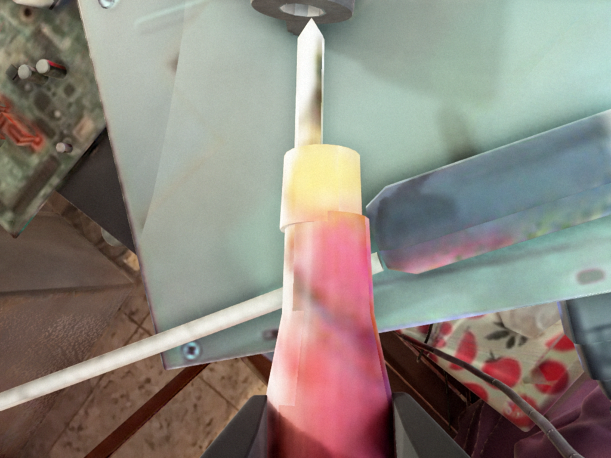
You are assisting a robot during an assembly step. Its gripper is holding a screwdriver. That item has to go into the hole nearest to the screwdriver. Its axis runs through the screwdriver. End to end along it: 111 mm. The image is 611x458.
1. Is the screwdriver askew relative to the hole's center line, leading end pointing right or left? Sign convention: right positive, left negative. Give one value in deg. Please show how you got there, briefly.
Leading end at (311, 17)
50 mm back along its center line: (307, 249)
If it were straight, that would be at (289, 250)
The difference has a component of 15.8 px right
At about 4.83 px/mm, that's 15.8 / 4.83 = 3.3 mm
Its tail end leans asin(3.3 / 50) = 4° that way, so its leading end points left
Answer: -4

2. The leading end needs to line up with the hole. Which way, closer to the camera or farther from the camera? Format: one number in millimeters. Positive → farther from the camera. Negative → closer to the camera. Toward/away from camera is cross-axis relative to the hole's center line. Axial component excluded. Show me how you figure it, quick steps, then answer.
Leading end at (311, 17), hole at (301, 10)
Gap along the axis ≈ 1.9 mm
Pushed straight in, it lands at (312, 8)
Its miss has a component of 2.8 px closer to the camera
Scale that way ≈ 1.26 px/mm
Offset = 2.8 / 1.26 = 2.2 mm
Answer: 2.2

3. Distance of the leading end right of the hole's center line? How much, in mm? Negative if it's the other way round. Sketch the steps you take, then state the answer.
Leading end at (311, 17), hole at (301, 10)
Gap along the axis ≈ 1.9 mm
Pushed straight in, it lands at (312, 8)
Its miss has a component of 10.3 px right
Scale that way ≈ 4.68 px/mm
Offset = 10.3 / 4.68 = 2.2 mm
Answer: 2.2

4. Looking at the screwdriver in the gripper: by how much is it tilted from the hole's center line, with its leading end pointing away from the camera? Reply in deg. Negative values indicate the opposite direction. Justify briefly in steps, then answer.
If it were straight, the screwdriver would be seen about 76° from end-on
It's seen about 58° from end-on
Its tail end leans 76 - 58 = 18° closer to the camera, so its leading end points farther from the camera
Answer: 18

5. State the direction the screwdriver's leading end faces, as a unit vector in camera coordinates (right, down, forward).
[0.02, -0.98, 0.22]

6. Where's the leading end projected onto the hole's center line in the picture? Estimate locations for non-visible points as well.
(301, 19)
